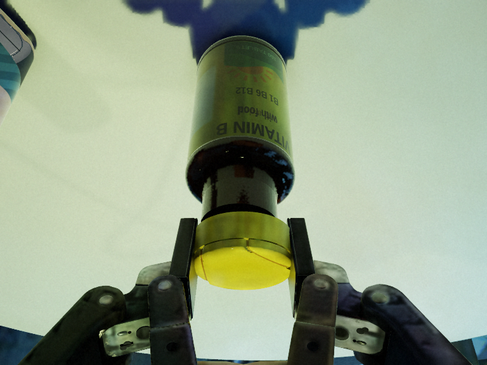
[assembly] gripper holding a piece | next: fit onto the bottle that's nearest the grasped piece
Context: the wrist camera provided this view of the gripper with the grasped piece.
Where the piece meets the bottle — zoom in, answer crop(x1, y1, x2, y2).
crop(180, 180, 320, 320)
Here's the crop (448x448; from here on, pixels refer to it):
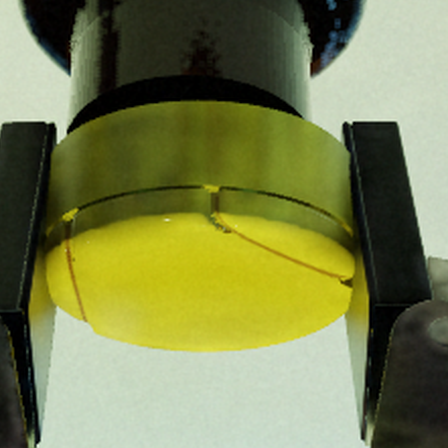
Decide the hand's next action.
Tilt the piece's back end 6.4° nearer to the camera, pivoting on its leading end. Shift the piece 1.5 mm to the left. Then slide it straight on.
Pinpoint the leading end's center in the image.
(201, 175)
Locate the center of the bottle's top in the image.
(189, 149)
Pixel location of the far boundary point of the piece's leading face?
(199, 238)
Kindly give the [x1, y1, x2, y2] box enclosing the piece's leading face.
[48, 100, 354, 238]
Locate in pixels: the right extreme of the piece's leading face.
(353, 177)
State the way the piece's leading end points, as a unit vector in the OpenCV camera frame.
[0.01, -0.84, 0.55]
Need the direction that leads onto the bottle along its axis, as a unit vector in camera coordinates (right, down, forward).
[0.01, -0.77, 0.64]
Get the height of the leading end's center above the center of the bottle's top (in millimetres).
3.2 mm
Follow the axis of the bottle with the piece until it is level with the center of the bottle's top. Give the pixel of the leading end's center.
(201, 155)
